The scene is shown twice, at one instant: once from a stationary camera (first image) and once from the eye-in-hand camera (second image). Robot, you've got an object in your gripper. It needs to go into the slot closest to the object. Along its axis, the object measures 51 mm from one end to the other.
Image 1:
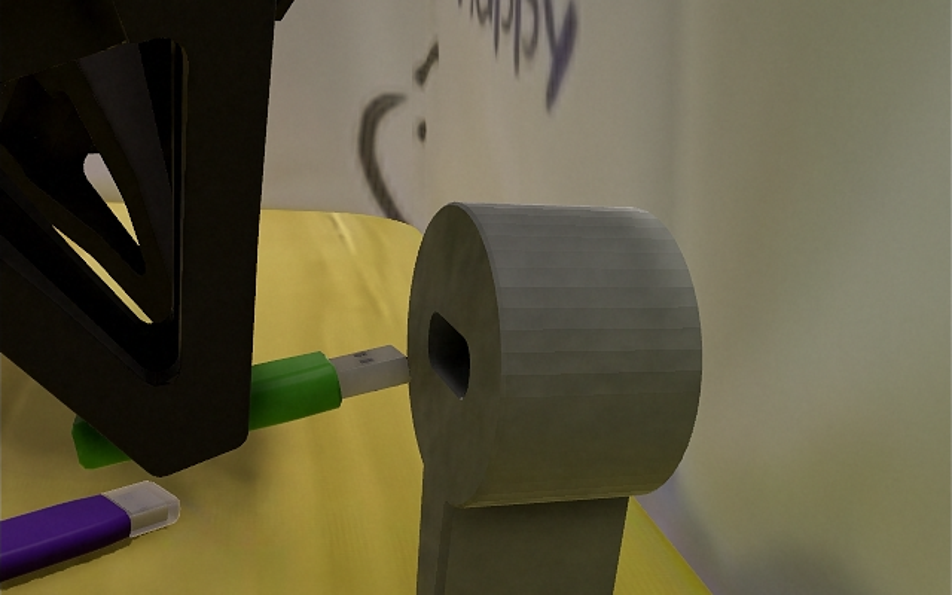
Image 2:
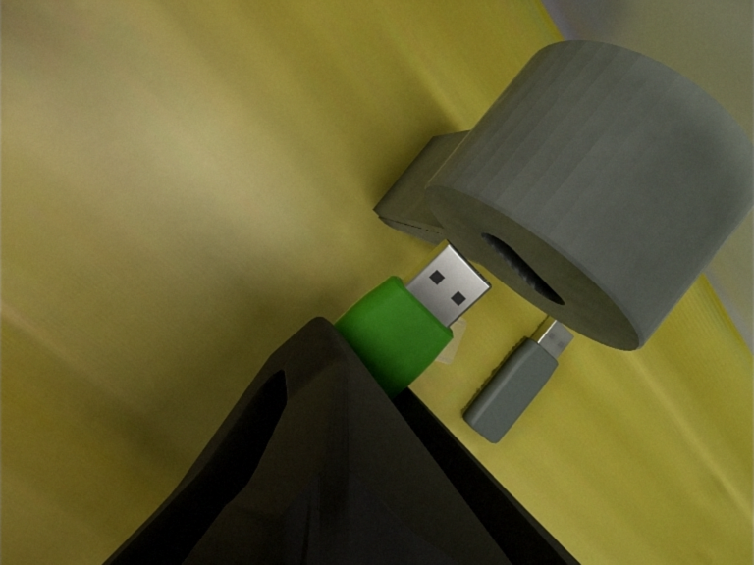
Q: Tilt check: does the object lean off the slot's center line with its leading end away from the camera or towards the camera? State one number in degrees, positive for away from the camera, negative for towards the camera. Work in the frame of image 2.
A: -11
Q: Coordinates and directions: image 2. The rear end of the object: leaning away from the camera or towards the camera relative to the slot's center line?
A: away
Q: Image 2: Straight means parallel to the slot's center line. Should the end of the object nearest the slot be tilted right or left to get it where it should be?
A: left
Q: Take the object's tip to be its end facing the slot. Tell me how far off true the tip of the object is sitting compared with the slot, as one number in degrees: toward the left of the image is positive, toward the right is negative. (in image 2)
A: -8°
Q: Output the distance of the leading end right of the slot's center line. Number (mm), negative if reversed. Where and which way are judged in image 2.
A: -8
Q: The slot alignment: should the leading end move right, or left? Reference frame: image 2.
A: right
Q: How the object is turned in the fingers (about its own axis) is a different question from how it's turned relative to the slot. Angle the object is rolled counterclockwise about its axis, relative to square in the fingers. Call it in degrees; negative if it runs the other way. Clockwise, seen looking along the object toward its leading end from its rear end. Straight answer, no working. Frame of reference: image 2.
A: 9
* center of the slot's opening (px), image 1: (447, 353)
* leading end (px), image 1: (402, 362)
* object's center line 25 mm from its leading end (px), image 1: (248, 399)
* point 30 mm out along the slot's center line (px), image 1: (253, 357)
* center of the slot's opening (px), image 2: (523, 269)
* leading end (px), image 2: (469, 262)
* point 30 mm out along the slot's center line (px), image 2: (419, 396)
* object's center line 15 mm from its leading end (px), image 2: (411, 316)
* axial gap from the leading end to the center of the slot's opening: 5 mm
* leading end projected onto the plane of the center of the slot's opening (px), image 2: (486, 241)
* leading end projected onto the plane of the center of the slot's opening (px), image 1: (432, 361)
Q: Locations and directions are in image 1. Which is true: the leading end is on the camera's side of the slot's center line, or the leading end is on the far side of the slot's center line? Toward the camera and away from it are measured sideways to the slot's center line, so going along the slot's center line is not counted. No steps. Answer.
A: far side
